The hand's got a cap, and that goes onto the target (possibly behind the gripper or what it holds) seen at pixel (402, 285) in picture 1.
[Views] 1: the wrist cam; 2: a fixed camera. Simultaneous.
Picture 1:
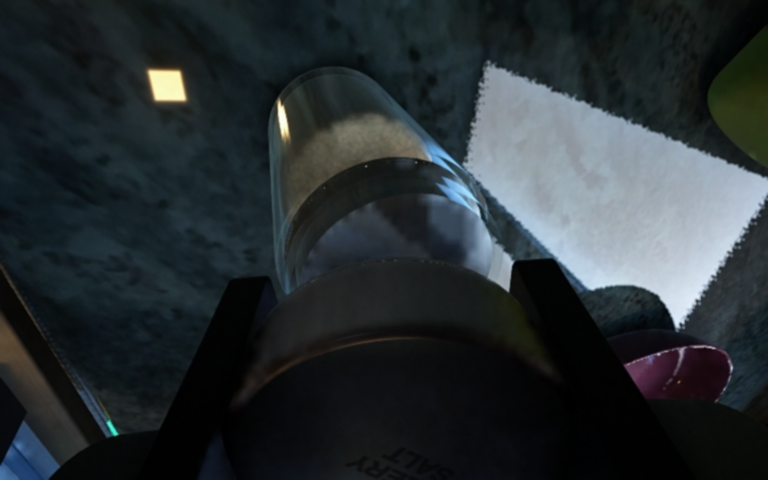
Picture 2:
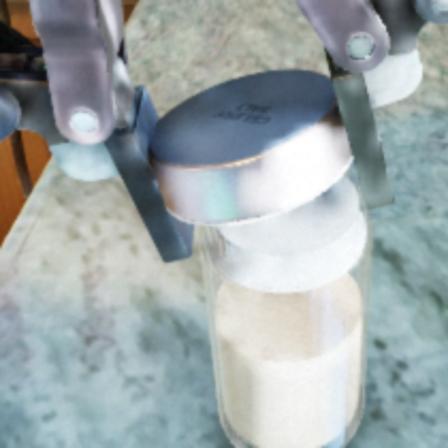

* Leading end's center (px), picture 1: (395, 378)
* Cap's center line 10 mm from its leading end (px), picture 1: (398, 435)
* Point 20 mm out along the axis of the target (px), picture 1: (442, 377)
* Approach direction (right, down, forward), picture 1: [-0.25, -0.56, 0.79]
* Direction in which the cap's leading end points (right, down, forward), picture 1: [-0.02, -0.47, 0.88]
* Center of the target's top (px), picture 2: (285, 198)
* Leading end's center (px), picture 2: (259, 167)
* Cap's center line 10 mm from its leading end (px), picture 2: (247, 130)
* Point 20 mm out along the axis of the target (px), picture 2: (282, 132)
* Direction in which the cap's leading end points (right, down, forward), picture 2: [0.23, 0.87, 0.43]
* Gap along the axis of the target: 14 mm
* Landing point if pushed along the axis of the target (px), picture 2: (262, 215)
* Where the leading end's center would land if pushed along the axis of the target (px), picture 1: (374, 314)
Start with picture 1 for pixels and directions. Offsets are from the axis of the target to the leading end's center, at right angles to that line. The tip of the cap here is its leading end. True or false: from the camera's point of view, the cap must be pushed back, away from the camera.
False
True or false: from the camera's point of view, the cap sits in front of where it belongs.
False
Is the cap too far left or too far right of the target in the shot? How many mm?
Left, 7 mm
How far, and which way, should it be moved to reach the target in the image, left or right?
7 mm right
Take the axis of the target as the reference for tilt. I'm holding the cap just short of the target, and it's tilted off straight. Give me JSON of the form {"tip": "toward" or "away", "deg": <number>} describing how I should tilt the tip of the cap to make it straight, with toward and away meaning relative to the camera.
{"tip": "toward", "deg": 10.8}
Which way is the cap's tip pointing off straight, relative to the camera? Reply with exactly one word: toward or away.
away
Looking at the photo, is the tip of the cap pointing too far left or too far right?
It's pointing too far right.
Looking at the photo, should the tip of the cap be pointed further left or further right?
It should be pointed further left.
